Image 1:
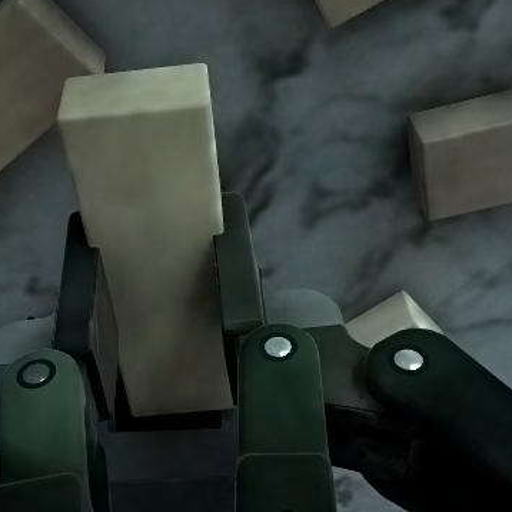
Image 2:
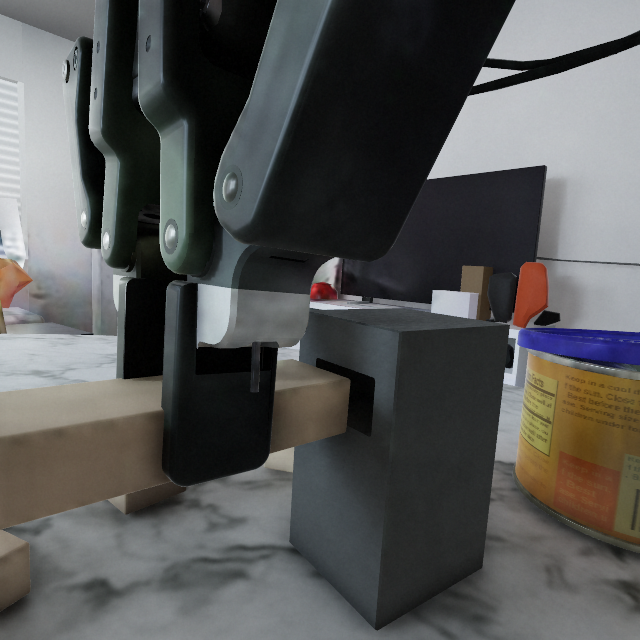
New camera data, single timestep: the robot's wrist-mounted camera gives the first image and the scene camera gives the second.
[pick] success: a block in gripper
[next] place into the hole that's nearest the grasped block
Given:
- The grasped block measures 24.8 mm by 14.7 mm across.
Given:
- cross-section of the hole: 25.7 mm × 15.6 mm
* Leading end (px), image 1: (187, 388)
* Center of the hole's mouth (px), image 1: (164, 403)
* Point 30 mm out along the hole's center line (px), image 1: (159, 307)
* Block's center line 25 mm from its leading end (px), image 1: (172, 309)
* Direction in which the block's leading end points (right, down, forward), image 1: [0.11, 0.76, 0.64]
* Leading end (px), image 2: (318, 393)
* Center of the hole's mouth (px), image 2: (341, 394)
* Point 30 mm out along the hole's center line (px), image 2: (242, 410)
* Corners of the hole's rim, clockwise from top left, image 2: (316, 357), (375, 378), (371, 437), (313, 407)
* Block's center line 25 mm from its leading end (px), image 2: (240, 407)
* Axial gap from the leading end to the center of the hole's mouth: 4.1 mm
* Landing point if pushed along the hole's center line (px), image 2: (330, 391)
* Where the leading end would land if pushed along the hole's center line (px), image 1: (187, 400)

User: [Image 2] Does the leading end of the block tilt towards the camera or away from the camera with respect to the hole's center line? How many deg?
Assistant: 6 degrees away

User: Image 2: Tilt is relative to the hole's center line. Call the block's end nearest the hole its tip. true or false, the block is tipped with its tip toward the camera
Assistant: false

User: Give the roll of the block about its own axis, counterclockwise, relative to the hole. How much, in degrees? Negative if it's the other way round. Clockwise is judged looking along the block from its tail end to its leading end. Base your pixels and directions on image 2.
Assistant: -1

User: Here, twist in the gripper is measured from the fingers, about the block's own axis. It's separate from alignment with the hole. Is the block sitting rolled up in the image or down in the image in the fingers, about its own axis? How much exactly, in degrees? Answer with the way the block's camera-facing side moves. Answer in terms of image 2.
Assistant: 1 degree down

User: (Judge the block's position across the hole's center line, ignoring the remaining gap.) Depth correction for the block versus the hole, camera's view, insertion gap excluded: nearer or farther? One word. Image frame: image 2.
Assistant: nearer

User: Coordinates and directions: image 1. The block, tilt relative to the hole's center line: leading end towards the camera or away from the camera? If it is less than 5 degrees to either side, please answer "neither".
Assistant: neither

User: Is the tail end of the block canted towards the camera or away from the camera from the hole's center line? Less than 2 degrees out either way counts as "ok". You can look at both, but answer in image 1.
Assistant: ok
